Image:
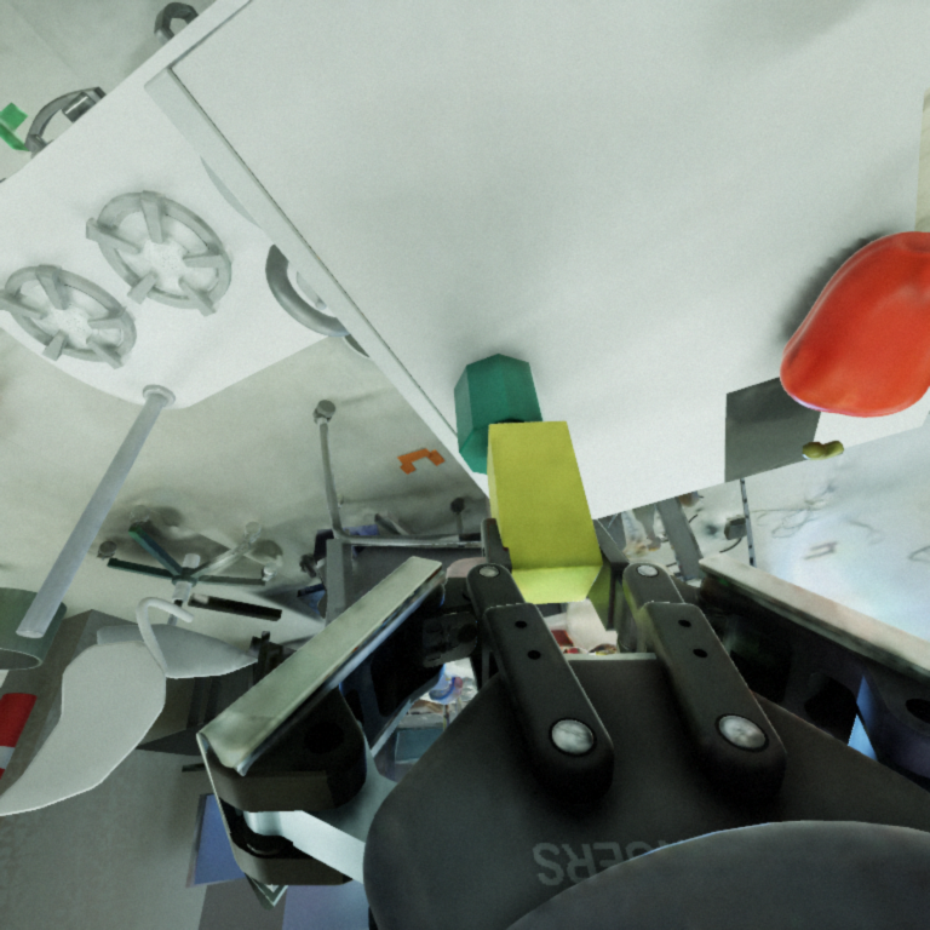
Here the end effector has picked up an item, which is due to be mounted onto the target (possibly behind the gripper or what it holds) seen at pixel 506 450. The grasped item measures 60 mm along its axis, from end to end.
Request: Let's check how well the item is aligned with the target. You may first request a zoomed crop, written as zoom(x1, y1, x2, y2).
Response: zoom(360, 350, 670, 660)
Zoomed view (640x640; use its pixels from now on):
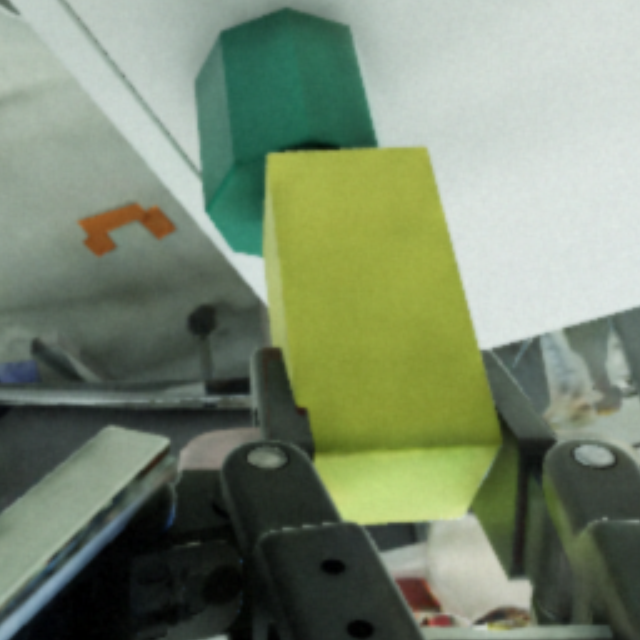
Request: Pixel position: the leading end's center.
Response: (339, 199)
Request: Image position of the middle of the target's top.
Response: (302, 207)
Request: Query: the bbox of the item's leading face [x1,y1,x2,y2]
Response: [261, 143, 428, 248]
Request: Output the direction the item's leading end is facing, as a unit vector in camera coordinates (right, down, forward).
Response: [-0.05, -0.79, 0.61]
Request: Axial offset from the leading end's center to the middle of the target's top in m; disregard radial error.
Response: 0.0041 m
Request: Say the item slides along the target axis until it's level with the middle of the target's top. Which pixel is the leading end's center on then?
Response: (336, 183)
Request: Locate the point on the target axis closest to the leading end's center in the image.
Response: (305, 223)
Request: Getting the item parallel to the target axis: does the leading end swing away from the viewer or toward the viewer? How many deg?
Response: 0 degrees
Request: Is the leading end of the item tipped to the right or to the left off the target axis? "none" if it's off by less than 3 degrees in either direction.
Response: none
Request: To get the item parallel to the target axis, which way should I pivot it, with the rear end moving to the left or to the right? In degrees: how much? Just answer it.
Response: 1 degree right
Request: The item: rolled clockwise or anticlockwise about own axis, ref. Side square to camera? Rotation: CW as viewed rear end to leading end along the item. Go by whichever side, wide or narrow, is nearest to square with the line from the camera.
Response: clockwise
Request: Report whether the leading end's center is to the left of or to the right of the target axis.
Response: right
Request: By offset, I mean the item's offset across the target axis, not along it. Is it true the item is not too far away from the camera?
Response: Yes
